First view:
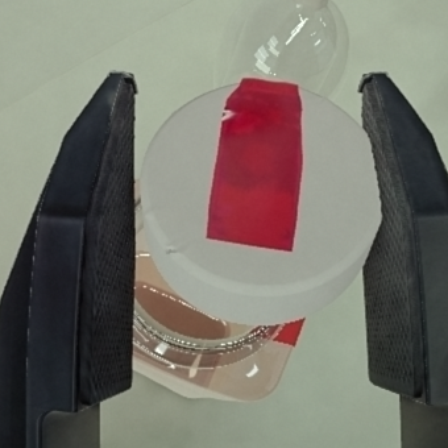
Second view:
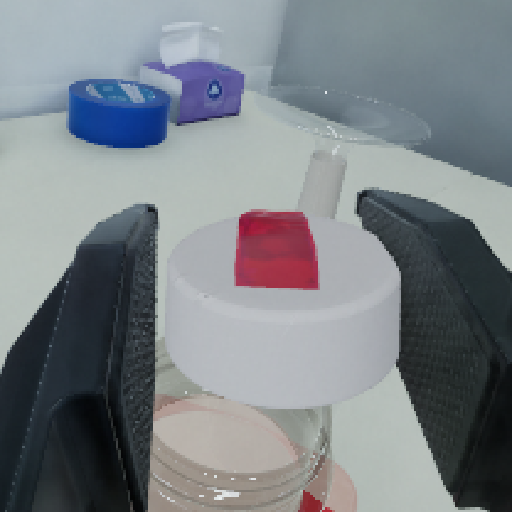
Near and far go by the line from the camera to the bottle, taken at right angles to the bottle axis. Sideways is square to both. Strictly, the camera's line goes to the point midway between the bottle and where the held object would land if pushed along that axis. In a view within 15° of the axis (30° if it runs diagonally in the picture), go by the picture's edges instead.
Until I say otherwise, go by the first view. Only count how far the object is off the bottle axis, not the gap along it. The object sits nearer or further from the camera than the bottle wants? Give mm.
Further, 8.1 mm.
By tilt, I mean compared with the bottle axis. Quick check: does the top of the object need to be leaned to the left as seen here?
No.
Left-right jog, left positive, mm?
4.1 mm
